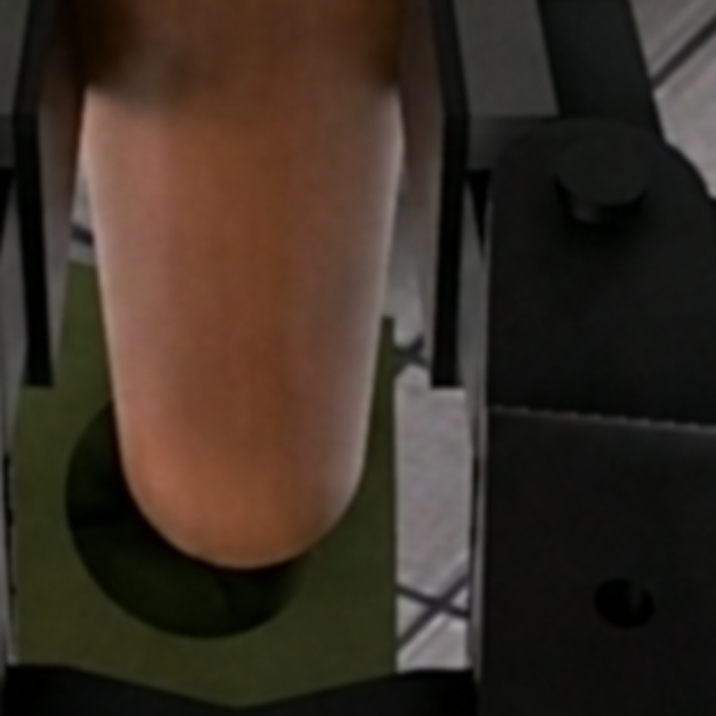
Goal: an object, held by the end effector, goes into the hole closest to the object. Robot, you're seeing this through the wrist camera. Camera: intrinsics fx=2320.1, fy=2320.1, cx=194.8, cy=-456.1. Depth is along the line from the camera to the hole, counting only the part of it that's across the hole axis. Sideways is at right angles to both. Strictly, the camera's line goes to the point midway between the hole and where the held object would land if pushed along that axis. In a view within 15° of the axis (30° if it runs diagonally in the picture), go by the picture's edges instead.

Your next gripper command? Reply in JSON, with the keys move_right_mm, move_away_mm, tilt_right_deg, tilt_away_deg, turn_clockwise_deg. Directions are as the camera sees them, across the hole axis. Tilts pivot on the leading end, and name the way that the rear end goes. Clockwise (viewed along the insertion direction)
{"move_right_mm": -1.6, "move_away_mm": 0.3, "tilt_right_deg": 9, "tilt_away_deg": 14, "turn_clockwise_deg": 0}
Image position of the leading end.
x=242, y=442
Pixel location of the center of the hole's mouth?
x=193, y=503
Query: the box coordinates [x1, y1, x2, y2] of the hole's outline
[65, 379, 320, 638]
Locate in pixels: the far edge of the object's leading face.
x=294, y=335
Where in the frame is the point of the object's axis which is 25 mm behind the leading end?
x=243, y=360
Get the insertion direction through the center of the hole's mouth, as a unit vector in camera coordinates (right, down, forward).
[-0.23, 0.71, 0.66]
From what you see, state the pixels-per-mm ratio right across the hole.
9.0
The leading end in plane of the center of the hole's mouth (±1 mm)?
no
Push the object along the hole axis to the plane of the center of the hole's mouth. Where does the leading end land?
x=204, y=514
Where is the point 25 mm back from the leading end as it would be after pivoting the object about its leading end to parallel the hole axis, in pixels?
x=303, y=329
